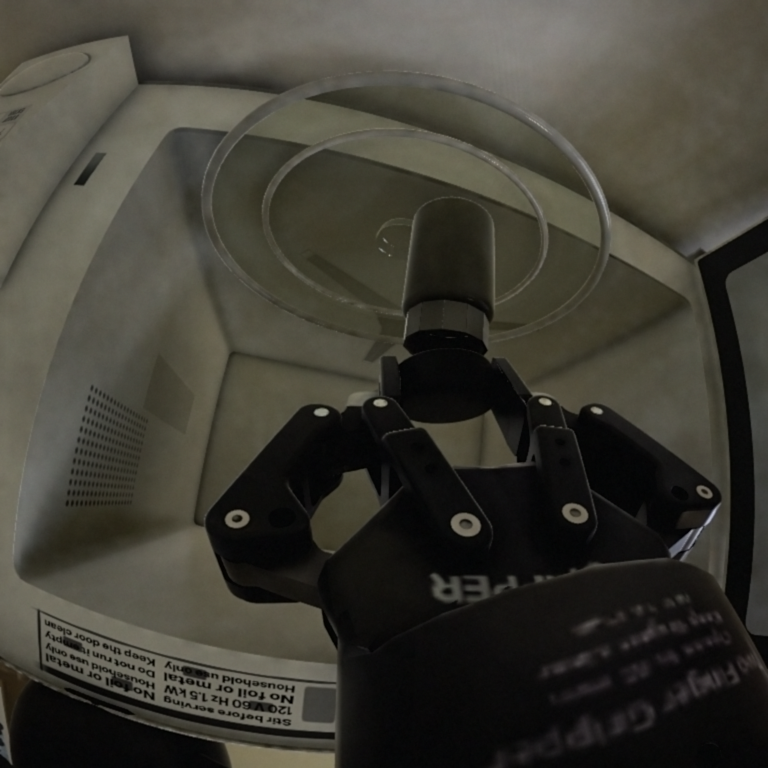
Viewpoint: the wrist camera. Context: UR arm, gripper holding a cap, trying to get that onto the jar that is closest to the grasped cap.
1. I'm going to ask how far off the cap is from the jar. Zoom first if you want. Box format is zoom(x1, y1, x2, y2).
zoom(390, 290, 550, 450)
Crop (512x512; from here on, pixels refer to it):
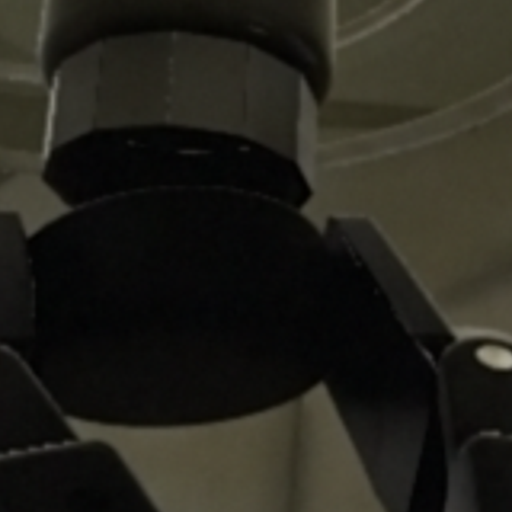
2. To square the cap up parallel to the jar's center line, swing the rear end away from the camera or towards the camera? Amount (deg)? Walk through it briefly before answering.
If it were straight, the cap would be seen about 69° from end-on
It's seen about 63° from end-on
Its rear end leans 69 - 63 = 6° towards the camera, so its leading end points away from the camera
So: 6 deg away
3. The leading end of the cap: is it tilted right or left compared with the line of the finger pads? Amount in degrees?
0 deg
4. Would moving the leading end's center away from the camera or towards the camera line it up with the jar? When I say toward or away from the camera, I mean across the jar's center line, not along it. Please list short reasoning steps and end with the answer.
Leading end at (169, 260), jar at (176, 186)
Gap along the axis ≈ 9.2 mm
Pushed straight on, it lands at (175, 197)
Its miss has a component of 11.6 px away from the camera
Scale that way ≈ 2.95 px/mm
Offset = 11.6 / 2.95 = 3.9 mm
So: Towards
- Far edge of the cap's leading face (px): (166, 324)
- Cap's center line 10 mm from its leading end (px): (175, 327)
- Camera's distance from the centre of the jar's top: 17.2 cm
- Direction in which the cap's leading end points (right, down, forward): [0.00, -0.90, 0.43]
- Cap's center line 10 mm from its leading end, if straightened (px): (163, 330)
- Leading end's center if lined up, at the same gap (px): (171, 249)
